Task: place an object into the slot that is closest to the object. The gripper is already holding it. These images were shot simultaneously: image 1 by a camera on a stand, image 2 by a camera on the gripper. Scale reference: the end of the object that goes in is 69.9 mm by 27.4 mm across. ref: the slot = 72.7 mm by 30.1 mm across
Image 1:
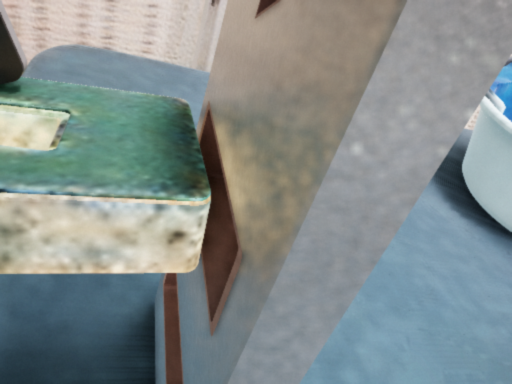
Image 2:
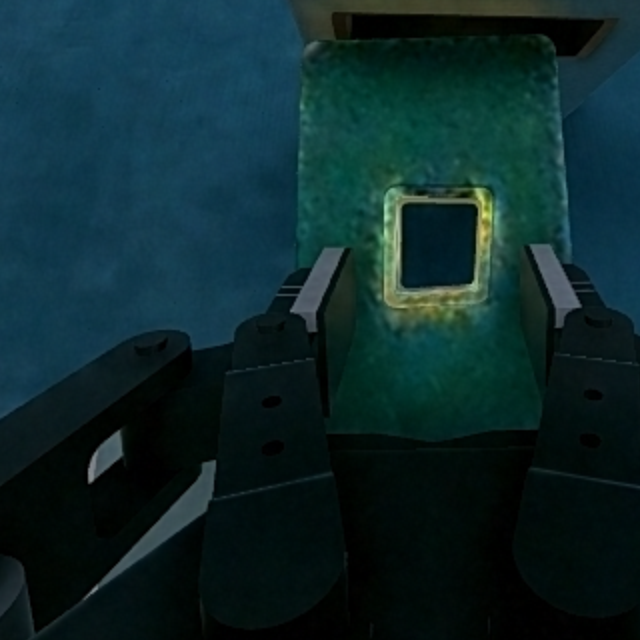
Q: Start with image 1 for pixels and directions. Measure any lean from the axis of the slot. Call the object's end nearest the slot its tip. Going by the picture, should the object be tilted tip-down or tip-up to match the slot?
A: tip-down
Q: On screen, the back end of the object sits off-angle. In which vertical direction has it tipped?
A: Down
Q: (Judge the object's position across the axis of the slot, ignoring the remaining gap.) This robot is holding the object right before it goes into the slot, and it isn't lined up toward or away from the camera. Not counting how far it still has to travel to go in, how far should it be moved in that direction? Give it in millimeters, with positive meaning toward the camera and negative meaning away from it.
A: +9.3 mm
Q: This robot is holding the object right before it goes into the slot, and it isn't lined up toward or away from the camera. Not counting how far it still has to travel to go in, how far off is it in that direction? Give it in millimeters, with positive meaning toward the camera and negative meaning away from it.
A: -9.3 mm
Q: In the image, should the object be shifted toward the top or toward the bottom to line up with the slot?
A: Toward the bottom
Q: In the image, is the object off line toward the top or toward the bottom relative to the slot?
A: Toward the top
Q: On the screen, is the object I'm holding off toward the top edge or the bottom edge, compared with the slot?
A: top
